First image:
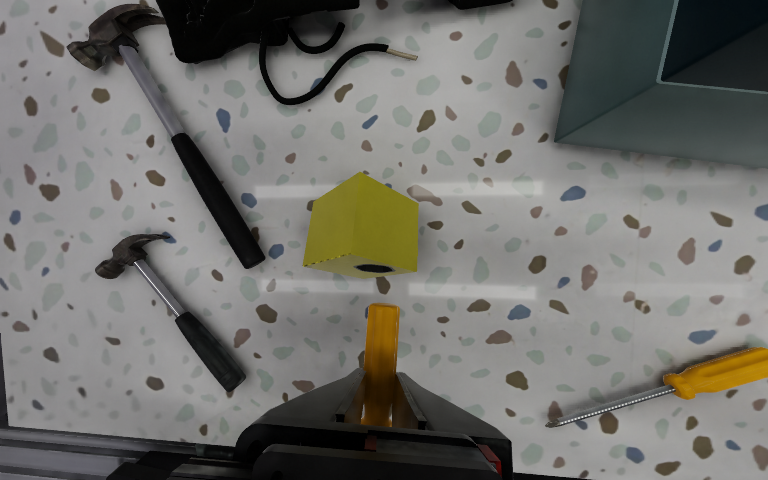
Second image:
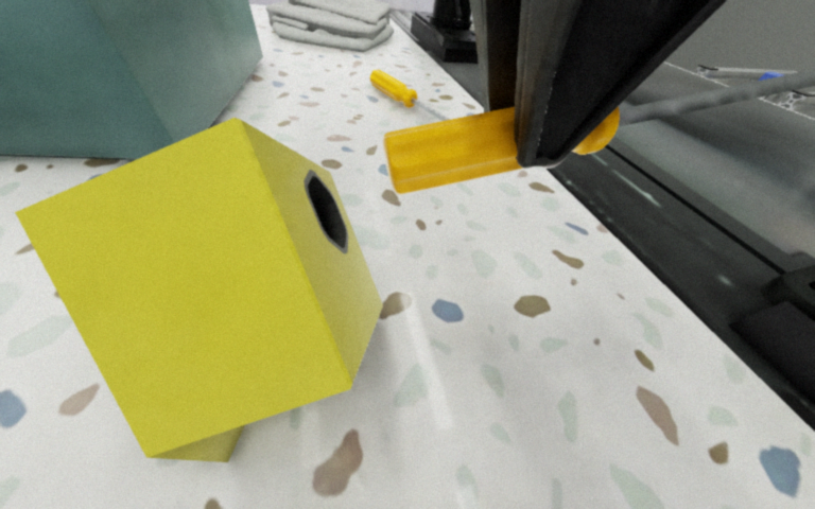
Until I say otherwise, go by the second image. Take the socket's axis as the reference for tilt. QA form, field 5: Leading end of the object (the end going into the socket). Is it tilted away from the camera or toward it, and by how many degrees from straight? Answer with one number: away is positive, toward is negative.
-5°
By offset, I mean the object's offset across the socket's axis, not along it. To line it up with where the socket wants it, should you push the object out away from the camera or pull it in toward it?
Pull in
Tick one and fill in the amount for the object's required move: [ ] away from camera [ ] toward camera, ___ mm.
Toward camera, 4.8 mm
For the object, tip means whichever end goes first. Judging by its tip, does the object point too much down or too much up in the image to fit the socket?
up
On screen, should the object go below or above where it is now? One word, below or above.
below
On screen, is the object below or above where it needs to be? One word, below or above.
above
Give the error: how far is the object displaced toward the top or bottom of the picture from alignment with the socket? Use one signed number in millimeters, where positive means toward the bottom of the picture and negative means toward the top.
-6.3 mm
